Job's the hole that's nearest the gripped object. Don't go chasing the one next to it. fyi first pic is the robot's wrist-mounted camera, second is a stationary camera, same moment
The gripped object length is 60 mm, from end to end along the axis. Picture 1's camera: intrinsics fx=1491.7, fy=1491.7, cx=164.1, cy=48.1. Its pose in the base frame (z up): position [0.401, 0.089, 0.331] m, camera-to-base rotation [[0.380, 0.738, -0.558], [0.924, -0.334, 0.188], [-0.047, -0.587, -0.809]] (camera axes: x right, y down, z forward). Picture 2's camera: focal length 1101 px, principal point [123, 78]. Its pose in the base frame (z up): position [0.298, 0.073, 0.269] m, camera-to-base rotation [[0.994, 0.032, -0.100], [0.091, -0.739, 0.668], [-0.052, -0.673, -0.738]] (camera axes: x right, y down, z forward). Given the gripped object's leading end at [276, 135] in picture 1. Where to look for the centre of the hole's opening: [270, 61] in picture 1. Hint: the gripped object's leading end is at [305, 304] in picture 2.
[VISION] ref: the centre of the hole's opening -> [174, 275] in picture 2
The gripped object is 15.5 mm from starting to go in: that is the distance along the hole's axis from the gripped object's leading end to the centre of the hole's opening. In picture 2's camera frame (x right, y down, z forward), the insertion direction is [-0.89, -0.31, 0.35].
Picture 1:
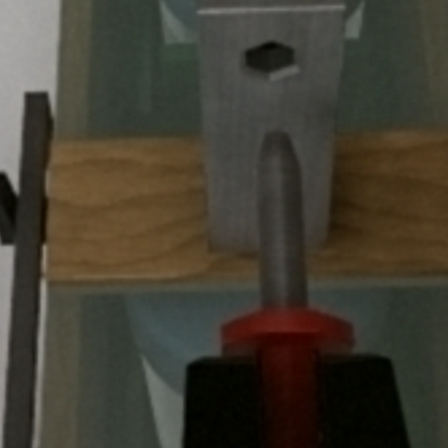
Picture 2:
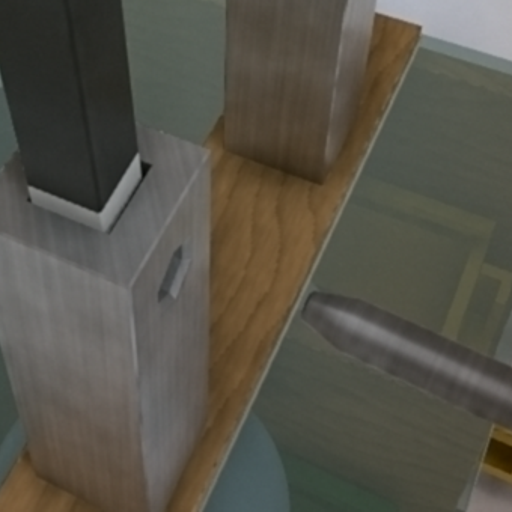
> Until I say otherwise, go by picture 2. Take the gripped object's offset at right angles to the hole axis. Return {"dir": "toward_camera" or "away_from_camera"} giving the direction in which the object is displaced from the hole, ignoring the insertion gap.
{"dir": "toward_camera"}

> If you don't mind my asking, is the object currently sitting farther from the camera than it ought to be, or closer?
closer
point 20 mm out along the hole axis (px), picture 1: [277, 184]
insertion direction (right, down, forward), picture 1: [0.00, -0.81, 0.59]
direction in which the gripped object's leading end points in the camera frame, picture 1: [0.00, -0.86, 0.51]
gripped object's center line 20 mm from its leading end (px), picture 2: [490, 389]
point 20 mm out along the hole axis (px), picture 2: [341, 344]
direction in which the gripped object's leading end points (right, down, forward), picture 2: [-0.89, -0.37, 0.28]
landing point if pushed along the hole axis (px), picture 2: [173, 251]
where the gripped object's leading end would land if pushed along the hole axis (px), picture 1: [271, 40]
